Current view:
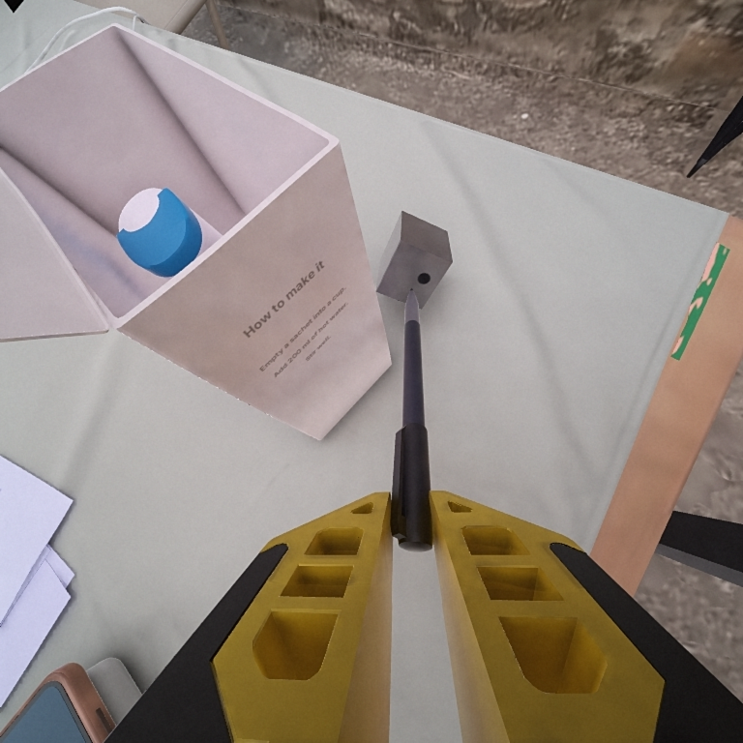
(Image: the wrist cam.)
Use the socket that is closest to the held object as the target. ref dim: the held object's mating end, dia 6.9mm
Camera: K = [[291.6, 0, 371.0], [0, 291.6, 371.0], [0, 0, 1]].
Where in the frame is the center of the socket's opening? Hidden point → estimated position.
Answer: [423, 278]

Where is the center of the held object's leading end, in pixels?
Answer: [411, 288]

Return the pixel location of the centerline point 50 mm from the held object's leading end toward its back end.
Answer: [412, 336]

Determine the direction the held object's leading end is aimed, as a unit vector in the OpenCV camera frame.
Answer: [0.09, -0.70, 0.71]

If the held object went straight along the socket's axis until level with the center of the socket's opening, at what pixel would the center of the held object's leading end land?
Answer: [411, 287]

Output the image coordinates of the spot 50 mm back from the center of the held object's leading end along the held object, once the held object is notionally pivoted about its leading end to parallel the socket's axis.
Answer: [411, 342]

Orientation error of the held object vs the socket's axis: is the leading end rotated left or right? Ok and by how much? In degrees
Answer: left, 0.4°

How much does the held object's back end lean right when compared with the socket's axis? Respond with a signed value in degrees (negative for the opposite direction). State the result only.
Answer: 0.4

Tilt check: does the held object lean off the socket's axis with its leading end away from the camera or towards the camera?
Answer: away

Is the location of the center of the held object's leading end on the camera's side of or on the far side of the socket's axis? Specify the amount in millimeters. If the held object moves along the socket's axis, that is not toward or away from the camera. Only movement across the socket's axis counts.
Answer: far side, 5.8 mm
